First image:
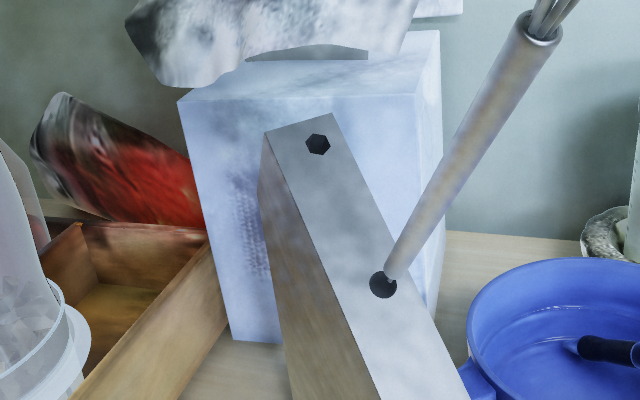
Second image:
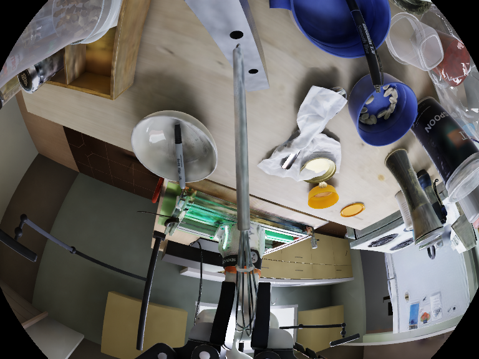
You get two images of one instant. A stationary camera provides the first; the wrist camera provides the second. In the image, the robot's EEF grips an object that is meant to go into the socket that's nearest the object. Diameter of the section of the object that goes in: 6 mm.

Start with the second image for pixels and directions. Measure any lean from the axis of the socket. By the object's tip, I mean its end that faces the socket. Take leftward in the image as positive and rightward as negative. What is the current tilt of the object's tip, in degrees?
-3°

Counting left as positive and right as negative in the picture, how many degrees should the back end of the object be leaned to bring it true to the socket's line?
-3°

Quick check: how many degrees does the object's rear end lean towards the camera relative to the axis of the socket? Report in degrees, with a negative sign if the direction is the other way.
2

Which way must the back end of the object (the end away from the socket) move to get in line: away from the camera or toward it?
Away from the camera
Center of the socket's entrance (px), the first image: (383, 284)
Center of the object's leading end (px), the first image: (390, 275)
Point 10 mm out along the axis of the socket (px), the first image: (391, 274)
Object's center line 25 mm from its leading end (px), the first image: (410, 242)
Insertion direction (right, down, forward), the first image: [-0.14, 0.40, 0.90]
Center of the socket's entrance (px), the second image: (236, 35)
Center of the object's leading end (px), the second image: (237, 44)
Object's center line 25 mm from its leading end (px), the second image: (239, 79)
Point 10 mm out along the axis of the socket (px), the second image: (238, 46)
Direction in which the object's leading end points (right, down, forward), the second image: [-0.03, -1.00, -0.01]
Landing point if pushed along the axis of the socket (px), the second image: (236, 34)
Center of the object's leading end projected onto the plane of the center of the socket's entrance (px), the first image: (383, 284)

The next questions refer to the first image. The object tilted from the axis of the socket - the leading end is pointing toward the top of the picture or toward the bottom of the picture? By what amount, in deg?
1 degree down

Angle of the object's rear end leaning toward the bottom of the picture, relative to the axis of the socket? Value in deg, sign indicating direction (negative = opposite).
-1
